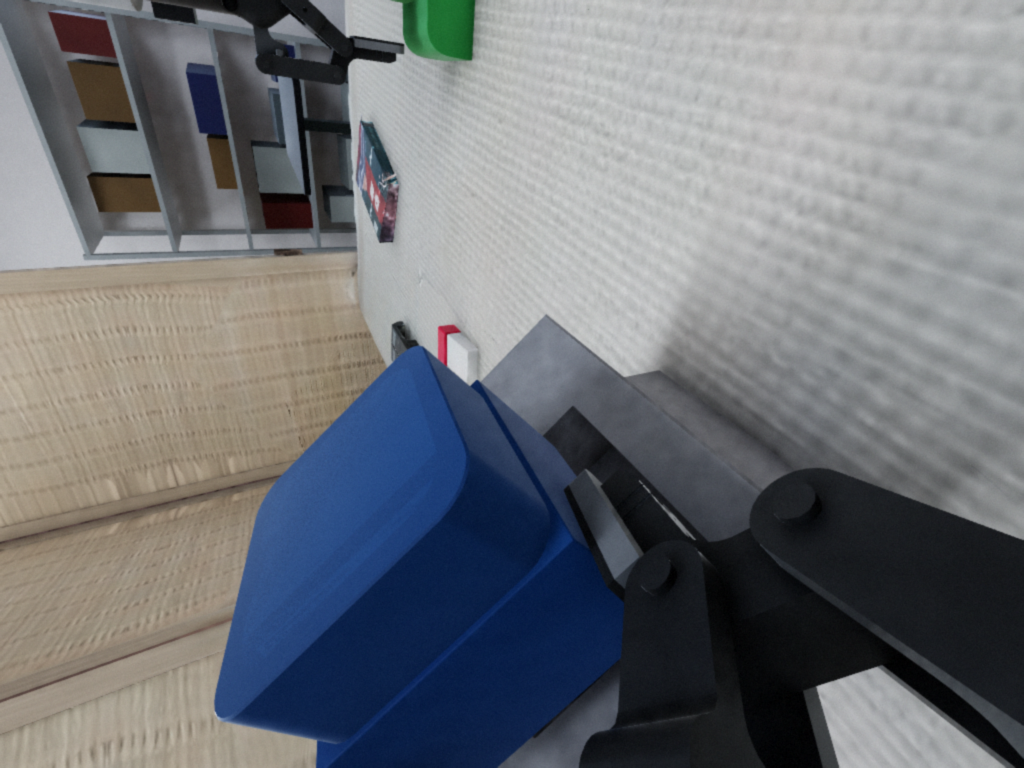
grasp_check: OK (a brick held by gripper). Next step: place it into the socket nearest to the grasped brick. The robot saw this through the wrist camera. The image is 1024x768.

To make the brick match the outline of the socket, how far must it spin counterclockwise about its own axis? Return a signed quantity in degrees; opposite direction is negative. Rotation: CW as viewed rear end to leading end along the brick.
+1

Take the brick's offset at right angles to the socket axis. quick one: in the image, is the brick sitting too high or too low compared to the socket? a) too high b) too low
b

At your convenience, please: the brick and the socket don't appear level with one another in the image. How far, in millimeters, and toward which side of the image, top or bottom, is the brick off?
Toward the bottom, 13.9 mm

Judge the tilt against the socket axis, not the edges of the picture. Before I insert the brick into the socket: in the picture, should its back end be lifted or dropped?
Dropped

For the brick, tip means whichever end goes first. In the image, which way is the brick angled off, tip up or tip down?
Tip down

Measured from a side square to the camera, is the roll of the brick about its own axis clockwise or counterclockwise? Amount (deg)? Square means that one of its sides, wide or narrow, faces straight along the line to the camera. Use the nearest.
31° clockwise

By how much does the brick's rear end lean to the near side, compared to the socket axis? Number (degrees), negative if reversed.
-10

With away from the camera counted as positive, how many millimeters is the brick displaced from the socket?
3.7 mm

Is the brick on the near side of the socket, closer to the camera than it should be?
No
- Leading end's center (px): (516, 588)
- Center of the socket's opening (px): (556, 546)
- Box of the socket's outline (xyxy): [441, 405, 726, 739]
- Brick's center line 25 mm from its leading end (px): (452, 553)
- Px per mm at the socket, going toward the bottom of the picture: 3.6
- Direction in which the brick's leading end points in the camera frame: [0.63, 0.57, 0.53]
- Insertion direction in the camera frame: [0.55, 0.46, 0.70]
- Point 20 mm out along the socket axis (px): (519, 529)
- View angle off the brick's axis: 44°
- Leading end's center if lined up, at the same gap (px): (543, 540)
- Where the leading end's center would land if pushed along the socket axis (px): (531, 592)
